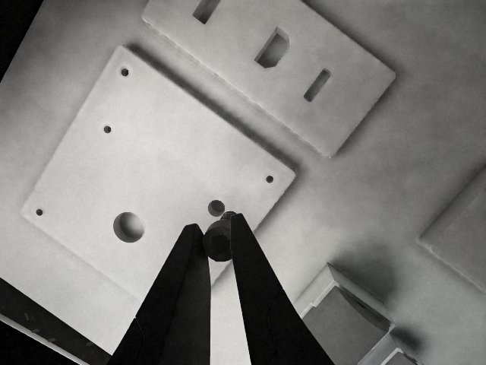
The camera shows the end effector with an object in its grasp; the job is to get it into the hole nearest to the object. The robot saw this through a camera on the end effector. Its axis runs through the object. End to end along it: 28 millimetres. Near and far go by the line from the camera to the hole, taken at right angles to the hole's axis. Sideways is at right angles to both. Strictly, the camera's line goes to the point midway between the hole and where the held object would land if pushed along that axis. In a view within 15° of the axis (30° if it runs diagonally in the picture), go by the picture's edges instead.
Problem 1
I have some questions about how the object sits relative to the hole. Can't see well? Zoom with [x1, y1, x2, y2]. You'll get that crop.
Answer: [180, 130, 300, 250]
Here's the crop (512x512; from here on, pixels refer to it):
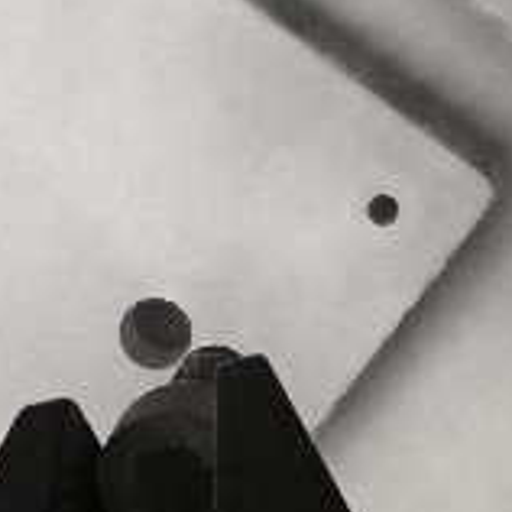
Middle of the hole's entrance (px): [155, 334]
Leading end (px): [215, 383]
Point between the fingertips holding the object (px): [149, 420]
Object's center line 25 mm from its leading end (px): [179, 473]
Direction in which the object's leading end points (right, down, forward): [0.08, -0.18, 0.98]
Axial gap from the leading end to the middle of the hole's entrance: 31.3 mm
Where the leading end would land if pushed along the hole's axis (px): [247, 311]
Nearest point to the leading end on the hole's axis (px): [104, 410]
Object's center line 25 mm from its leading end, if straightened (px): [178, 470]
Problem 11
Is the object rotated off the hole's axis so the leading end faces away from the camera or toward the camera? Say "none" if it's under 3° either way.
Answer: none
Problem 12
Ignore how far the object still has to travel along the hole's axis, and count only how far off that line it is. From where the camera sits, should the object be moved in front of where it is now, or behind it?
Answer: behind
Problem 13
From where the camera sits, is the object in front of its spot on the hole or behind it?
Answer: in front
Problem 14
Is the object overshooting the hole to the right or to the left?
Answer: right
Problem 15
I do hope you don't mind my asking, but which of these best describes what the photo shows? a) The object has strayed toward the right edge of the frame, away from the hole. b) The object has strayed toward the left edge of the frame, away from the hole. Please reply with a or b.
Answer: a
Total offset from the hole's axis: 11.7 mm
